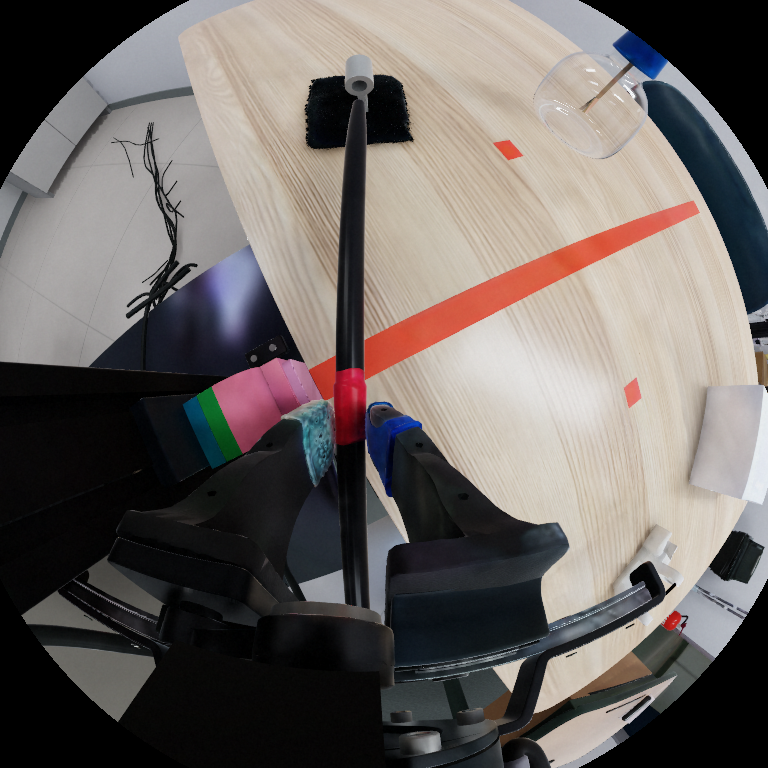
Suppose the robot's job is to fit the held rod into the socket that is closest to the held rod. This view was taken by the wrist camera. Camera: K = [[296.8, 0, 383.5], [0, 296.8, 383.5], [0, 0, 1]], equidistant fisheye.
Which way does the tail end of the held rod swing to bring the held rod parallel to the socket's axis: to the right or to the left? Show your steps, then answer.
Leading end at (359, 101)
50 mm back along its center line: (355, 147)
If it were straight, that would be at (360, 150)
The difference has a component of 4.8 px to the left
At about 1.84 px/mm, that's 4.8 / 1.84 = 2.6 mm
Its tail end leans asin(2.6 / 50) = 3° that way, so its leading end points to the right
Answer: Right
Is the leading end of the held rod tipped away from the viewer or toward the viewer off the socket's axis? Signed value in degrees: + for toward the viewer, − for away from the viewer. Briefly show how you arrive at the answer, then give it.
If it were straight, the held rod would be seen about 36° from end-on
It's seen about 33° from end-on
Its tail end leans 36 - 33 = 3° toward the viewer, so its leading end points away from the viewer
Answer: -3
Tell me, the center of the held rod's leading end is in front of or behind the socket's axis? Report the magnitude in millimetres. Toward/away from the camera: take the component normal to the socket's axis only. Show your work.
Leading end at (359, 101), socket at (359, 86)
Gap along the axis ≈ 21.2 mm
Pushed straight in, it lands at (358, 86)
Its miss has a component of 0.1 px away from the viewer
Scale that way ≈ 1.05 px/mm
Offset = 0.1 / 1.05 = 0.1 mm
Answer: Behind, 0.1 mm
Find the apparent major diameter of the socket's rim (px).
16 px
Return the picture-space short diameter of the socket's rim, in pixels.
11 px
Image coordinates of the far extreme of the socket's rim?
(359, 91)
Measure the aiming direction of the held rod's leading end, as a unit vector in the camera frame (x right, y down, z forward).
[-0.01, -1.00, 0.04]
